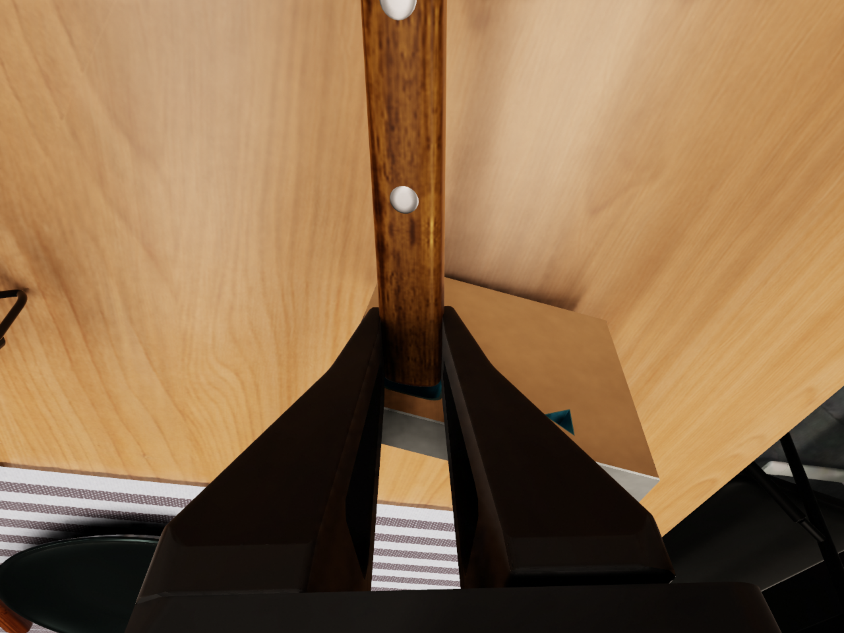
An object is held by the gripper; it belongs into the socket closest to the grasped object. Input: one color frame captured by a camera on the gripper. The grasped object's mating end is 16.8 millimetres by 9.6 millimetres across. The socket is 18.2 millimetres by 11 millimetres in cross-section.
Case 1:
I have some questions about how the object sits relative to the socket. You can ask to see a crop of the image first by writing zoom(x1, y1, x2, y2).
zoom(260, 110, 550, 400)
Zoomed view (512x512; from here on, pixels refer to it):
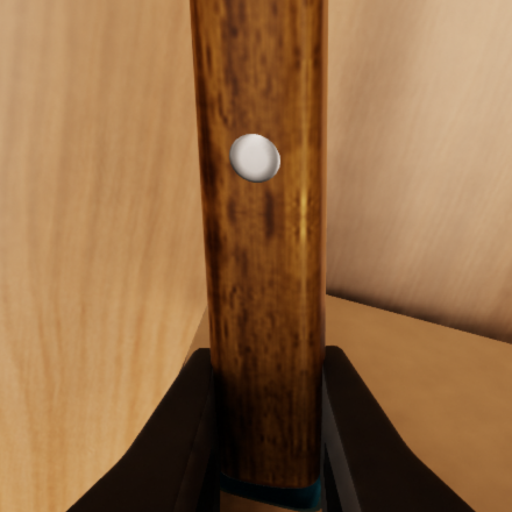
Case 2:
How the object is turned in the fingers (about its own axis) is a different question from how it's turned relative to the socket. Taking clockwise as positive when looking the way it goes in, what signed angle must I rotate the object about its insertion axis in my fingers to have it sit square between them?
-12°
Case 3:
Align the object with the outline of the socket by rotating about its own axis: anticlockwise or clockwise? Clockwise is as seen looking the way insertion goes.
anticlockwise
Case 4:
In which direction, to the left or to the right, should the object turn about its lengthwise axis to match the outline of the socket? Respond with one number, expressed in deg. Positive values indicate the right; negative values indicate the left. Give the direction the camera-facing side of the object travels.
3
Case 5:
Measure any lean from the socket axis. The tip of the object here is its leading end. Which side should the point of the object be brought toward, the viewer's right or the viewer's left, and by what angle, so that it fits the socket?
The viewer's left, 13°
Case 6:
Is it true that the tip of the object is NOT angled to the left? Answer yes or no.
yes
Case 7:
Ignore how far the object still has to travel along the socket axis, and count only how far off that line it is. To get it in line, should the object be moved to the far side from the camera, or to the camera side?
To the far side from the camera, 1.7 mm.
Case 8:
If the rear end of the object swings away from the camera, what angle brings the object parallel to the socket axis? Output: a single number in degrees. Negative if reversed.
3
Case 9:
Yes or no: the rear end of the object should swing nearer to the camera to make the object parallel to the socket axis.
no
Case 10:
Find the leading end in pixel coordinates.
x=271, y=473
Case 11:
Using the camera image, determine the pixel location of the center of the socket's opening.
x=268, y=476
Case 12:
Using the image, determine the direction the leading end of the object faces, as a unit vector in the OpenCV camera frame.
[0.01, 0.78, 0.62]
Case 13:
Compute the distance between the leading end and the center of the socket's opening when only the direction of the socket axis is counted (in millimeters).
2.7 mm
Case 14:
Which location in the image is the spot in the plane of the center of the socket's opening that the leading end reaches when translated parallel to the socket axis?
x=268, y=484
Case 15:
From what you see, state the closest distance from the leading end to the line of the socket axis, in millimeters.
1.8 mm
